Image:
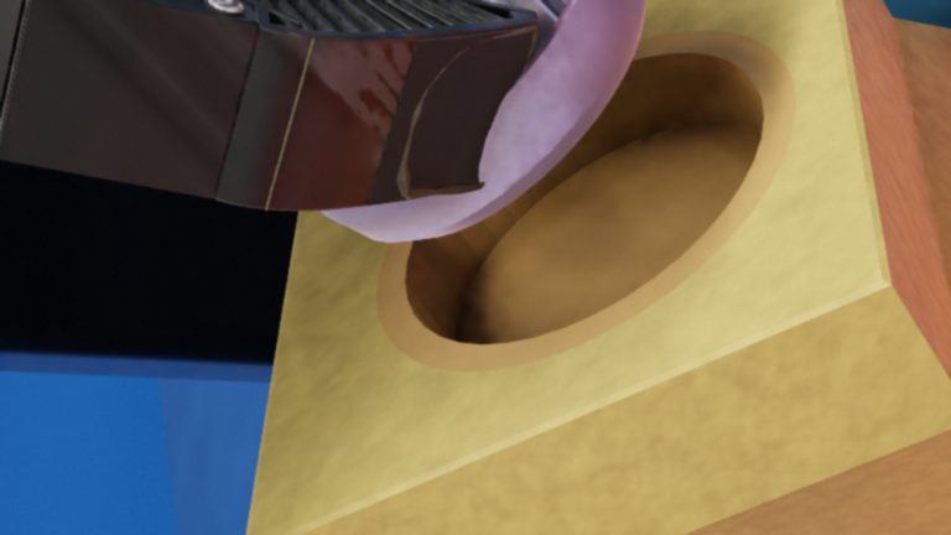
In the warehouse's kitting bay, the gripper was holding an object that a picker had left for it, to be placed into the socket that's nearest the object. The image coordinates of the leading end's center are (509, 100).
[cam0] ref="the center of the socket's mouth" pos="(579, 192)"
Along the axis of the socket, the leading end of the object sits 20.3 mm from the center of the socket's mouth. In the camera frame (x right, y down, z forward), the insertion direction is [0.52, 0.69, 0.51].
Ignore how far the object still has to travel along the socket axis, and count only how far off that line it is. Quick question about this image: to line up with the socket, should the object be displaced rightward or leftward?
It should be displaced rightward.

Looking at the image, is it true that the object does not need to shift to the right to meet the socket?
No

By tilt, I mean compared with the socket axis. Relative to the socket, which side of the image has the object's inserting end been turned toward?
Right

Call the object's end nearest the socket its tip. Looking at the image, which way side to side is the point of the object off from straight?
Right

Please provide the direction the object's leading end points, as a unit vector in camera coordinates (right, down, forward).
[0.66, 0.60, 0.46]

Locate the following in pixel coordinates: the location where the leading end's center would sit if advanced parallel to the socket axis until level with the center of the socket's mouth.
(574, 193)

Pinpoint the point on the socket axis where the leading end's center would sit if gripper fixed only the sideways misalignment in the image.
(514, 99)
